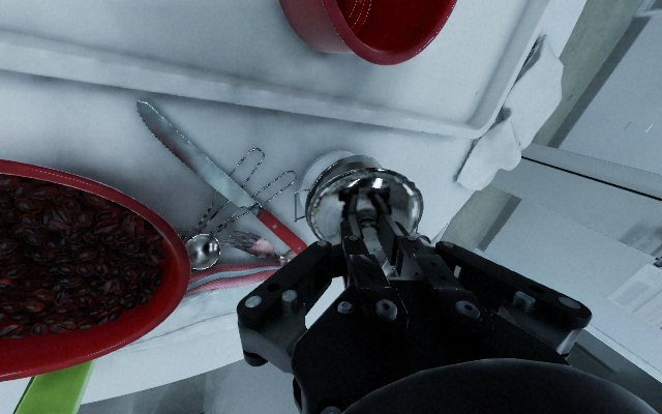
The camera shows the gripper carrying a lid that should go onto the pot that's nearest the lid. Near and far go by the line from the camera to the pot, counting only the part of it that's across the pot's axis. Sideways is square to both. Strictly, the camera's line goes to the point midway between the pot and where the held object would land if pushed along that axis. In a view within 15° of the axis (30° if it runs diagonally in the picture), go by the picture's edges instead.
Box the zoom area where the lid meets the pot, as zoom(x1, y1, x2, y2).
zoom(230, 60, 460, 290)
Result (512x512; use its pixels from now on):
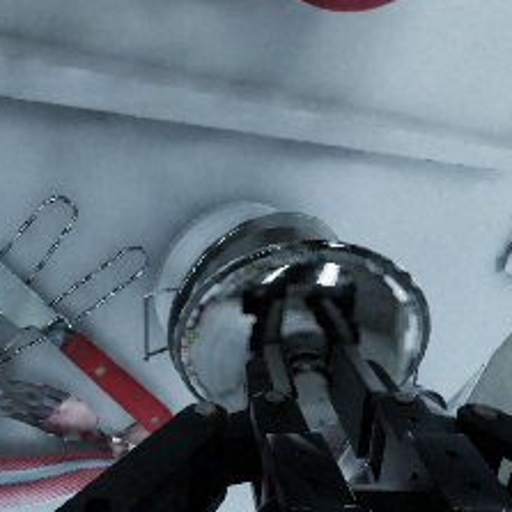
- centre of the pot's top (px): (266, 315)
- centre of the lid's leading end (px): (299, 348)
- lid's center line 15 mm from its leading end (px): (305, 377)
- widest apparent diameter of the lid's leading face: 258 px
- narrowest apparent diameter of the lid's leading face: 186 px
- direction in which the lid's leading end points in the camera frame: [-0.01, -0.65, 0.76]
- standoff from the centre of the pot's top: 45.8 mm
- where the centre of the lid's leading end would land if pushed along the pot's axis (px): (241, 293)
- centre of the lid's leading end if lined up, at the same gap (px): (324, 370)
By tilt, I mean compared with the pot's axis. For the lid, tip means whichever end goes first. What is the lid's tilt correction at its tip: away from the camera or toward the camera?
The tip needs 13° toward the camera.
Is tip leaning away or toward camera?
away
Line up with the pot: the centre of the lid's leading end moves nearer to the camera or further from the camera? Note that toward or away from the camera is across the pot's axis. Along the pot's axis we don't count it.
further
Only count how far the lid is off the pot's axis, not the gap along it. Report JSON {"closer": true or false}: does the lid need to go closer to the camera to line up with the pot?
{"closer": false}
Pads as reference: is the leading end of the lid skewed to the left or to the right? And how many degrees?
0°
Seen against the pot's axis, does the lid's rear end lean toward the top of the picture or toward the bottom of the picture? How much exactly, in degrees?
down, 24°
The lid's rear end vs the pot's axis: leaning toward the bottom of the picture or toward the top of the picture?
down
